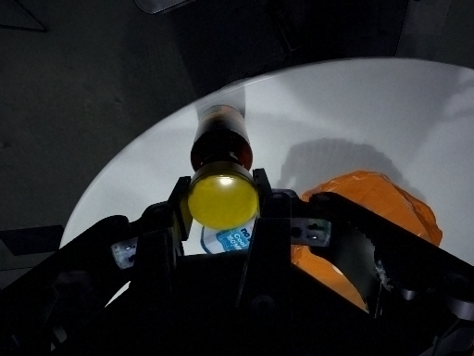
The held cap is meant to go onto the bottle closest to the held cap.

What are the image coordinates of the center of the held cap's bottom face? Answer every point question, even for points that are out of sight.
[222, 189]
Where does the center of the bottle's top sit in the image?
[221, 175]
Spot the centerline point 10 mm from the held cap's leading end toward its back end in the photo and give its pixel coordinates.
[222, 199]
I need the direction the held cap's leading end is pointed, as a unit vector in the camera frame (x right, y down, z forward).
[-0.06, -0.54, 0.84]
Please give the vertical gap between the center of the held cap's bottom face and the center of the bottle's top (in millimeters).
24.7
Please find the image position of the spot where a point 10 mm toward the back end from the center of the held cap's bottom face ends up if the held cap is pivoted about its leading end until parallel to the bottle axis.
[222, 199]
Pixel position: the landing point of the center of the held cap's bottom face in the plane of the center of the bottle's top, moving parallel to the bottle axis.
[222, 169]
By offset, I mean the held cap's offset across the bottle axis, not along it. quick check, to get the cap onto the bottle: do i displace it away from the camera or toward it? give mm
away from the camera, 4.3 mm
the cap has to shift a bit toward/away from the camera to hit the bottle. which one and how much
away, 4.3 mm
